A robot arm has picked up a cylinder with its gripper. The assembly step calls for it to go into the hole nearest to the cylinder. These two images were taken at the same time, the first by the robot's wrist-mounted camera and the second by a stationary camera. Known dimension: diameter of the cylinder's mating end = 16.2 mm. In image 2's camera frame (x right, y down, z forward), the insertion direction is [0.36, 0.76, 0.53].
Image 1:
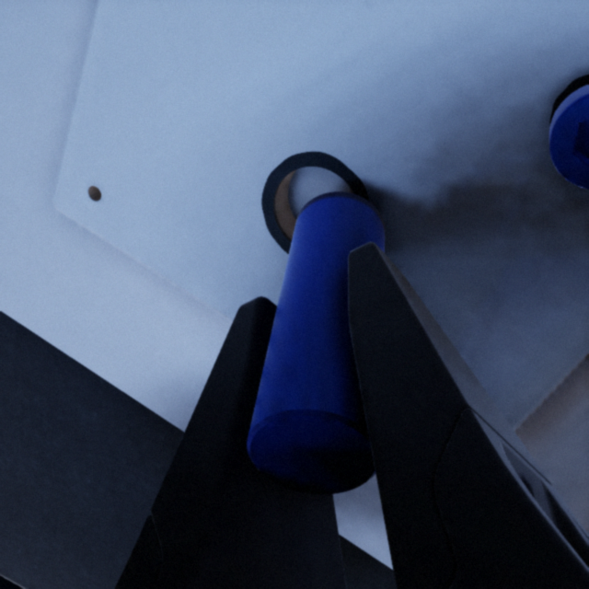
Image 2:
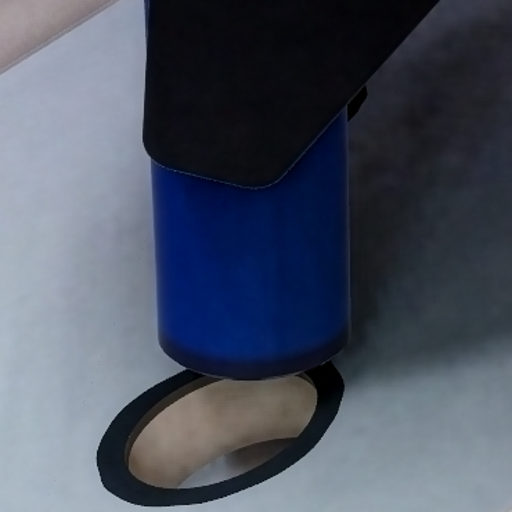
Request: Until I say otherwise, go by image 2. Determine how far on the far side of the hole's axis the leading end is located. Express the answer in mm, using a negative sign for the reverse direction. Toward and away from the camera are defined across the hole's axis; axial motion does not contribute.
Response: 4

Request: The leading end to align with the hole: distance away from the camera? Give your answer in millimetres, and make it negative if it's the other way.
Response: -4

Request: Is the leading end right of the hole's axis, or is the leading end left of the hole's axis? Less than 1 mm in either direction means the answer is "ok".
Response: Right

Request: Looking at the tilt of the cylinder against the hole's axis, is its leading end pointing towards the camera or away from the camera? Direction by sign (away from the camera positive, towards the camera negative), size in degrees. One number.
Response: 0
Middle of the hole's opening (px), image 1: [314, 211]
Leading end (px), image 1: [339, 229]
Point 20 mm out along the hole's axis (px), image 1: [275, 248]
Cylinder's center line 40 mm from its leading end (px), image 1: [319, 394]
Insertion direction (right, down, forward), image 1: [0.35, -0.42, 0.84]
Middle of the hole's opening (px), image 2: [220, 425]
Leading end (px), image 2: [254, 337]
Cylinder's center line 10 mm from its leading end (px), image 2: [250, 230]
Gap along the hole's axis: 4 mm
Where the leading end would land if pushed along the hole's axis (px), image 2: [271, 379]
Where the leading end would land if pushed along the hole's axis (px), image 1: [346, 221]
